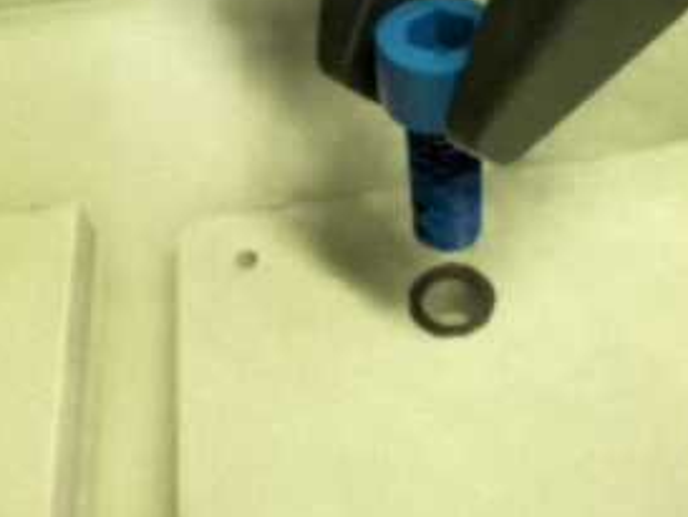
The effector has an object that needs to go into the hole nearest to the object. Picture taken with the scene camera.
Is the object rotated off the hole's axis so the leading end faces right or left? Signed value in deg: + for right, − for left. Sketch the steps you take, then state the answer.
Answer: Leading end at (447, 229)
20 mm back along its center line: (442, 97)
If it were straight, that would be at (440, 106)
The difference has a component of 2.8 px right
At about 9.59 px/mm, that's 2.8 / 9.59 = 0.3 mm
Its tail end leans asin(0.3 / 20) = 1° that way, so its leading end points left
Answer: -1

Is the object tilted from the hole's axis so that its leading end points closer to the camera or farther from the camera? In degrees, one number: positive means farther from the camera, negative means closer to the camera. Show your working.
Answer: Leading end at (447, 229)
20 mm back along its center line: (442, 97)
If it were straight, that would be at (440, 106)
The difference has a component of 8.7 px farther from the camera
At about 6.58 px/mm, that's 8.7 / 6.58 = 1.3 mm
Its tail end leans asin(1.3 / 20) = 4° that way, so its leading end points closer to the camera
Answer: -4

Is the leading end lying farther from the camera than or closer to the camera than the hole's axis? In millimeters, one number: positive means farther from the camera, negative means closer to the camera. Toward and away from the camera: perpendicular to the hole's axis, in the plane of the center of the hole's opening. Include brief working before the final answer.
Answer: Leading end at (447, 229), hole at (452, 299)
Gap along the axis ≈ 20.6 mm
Pushed straight in, it lands at (453, 321)
Its miss has a component of 22.3 px closer to the camera
Scale that way ≈ 5.8 px/mm
Offset = 22.3 / 5.8 = 3.8 mm
Answer: -3.8

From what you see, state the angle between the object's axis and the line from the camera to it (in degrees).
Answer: 43

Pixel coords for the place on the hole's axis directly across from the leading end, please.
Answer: (446, 205)

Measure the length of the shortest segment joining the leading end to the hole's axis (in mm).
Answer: 3.8
